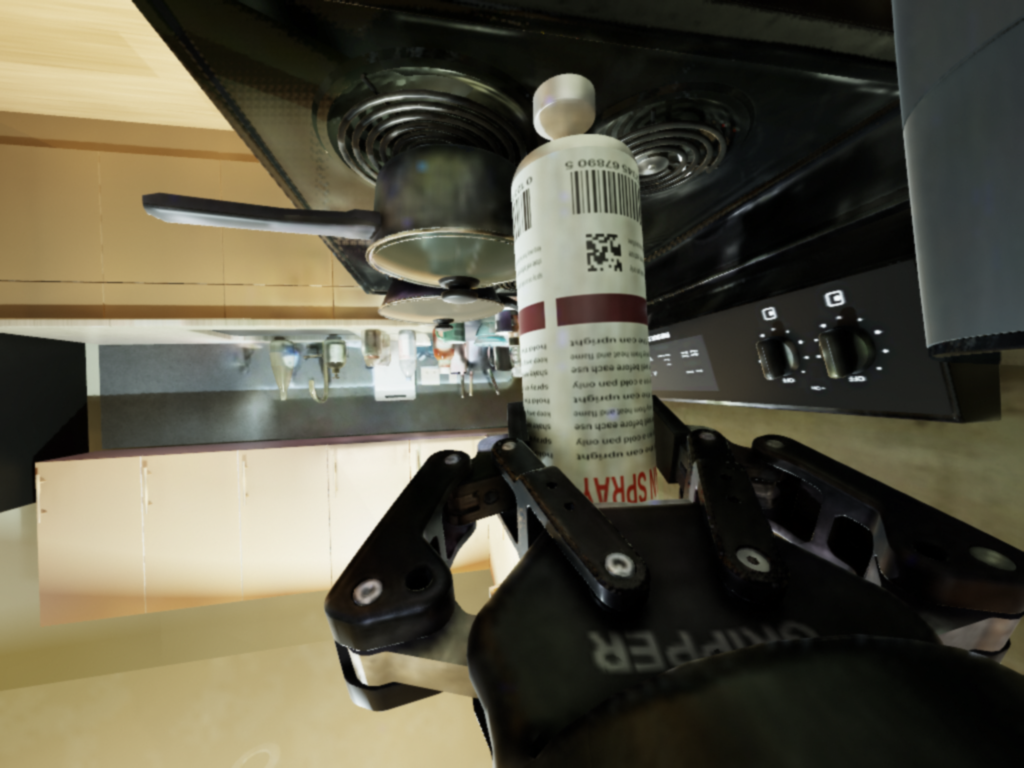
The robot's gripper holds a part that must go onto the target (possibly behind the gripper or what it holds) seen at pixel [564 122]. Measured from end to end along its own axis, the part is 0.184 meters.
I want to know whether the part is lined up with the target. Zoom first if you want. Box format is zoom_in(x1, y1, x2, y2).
zoom_in(320, 70, 690, 440)
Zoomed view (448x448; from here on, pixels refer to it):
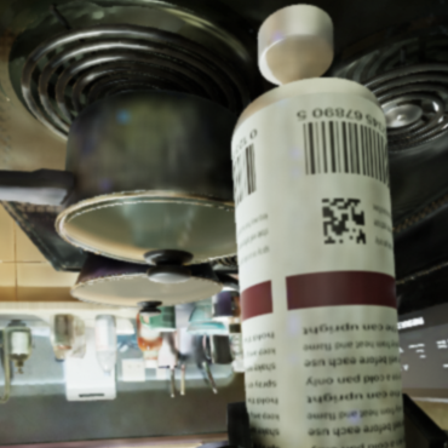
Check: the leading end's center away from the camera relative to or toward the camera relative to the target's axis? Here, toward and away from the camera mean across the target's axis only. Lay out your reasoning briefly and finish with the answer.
Leading end at [305, 124], target at [295, 63]
Gap along the axis ≈ 20.9 mm
Pushed straight on, it lands at [303, 65]
Its miss has a component of 3.5 px away from the camera
Scale that way ≈ 1.99 px/mm
Offset = 3.5 / 1.99 = 1.8 mm
Answer: away
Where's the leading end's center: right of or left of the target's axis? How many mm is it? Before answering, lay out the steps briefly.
Leading end at [305, 124], target at [295, 63]
Gap along the axis ≈ 20.9 mm
Pushed straight on, it lands at [303, 65]
Its miss has a component of 7.7 px right
Scale that way ≈ 2.91 px/mm
Offset = 7.7 / 2.91 = 2.6 mm
Answer: right, 2.6 mm
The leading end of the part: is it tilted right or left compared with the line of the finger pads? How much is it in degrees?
0°
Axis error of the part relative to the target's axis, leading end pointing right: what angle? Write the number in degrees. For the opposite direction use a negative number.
-1
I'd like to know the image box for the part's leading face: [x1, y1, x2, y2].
[234, 74, 380, 161]
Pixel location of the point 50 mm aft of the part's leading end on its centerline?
[313, 265]
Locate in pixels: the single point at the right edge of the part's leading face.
[379, 113]
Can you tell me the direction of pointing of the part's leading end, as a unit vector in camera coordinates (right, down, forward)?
[-0.06, -1.00, 0.01]
